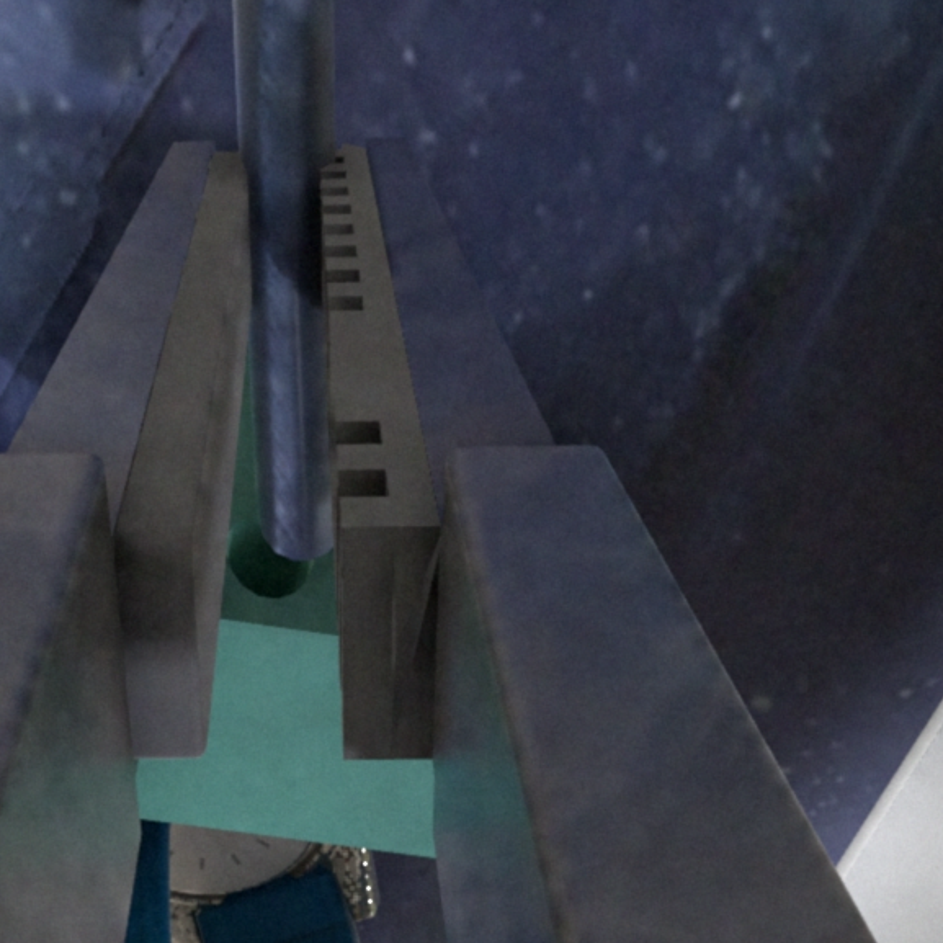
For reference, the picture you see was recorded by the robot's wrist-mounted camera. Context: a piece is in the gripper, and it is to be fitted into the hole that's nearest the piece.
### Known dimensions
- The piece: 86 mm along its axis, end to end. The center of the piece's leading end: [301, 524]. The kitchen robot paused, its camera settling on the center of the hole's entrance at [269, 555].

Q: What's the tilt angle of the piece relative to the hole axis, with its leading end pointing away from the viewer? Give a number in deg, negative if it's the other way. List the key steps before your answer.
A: If it were straight, the piece would be seen about 55° from end-on
It's seen about 54° from end-on
Its tail end leans 55 - 54 = 1° toward the viewer, so its leading end points away from the viewer
Answer: 1

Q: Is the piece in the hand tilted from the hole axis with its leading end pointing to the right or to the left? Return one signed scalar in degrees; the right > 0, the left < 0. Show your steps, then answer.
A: Leading end at [301, 524]
30 mm back along its center line: [292, 226]
If it were straight, that would be at [364, 230]
The difference has a component of 70.7 px to the left
At about 11.88 px/mm, that's 70.7 / 11.88 = 6.0 mm
Its tail end leans asin(6.0 / 30) = 12° that way, so its leading end points to the right
Answer: 12

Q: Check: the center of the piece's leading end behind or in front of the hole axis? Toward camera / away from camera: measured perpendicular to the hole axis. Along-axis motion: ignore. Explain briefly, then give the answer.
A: Leading end at [301, 524], hole at [269, 555]
Gap along the axis ≈ 7.8 mm
Pushed straight in, it lands at [287, 590]
Its miss has a component of 30.5 px toward the viewer
Scale that way ≈ 6.41 px/mm
Offset = 30.5 / 6.41 = 4.8 mm
Answer: in front

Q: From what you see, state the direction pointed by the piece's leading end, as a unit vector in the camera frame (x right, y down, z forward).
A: [0.03, 0.93, 0.37]

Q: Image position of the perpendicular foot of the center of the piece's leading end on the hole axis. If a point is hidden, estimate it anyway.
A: [282, 491]

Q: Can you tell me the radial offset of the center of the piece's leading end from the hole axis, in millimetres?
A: 5.3
